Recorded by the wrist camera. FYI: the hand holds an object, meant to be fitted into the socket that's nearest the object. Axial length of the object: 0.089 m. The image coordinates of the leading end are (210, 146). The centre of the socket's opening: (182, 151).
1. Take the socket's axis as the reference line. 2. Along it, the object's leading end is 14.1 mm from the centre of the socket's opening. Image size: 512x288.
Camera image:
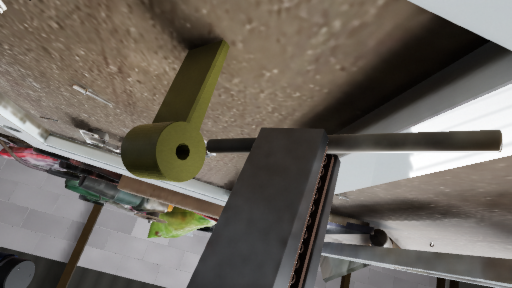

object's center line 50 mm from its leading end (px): (336, 144)
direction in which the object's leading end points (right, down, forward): [-0.85, 0.02, 0.52]
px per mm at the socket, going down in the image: 2.4
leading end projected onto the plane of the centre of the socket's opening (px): (187, 146)
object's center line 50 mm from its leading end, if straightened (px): (328, 145)

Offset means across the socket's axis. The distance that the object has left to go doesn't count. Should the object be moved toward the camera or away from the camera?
toward the camera

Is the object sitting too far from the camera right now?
Yes

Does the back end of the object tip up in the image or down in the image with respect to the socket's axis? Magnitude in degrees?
up, 1°

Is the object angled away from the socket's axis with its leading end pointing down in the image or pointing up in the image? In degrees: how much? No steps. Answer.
down, 1°

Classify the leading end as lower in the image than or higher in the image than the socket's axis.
higher

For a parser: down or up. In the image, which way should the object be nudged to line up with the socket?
down

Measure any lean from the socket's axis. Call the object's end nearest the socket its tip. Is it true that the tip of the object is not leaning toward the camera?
No
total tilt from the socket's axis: 8°
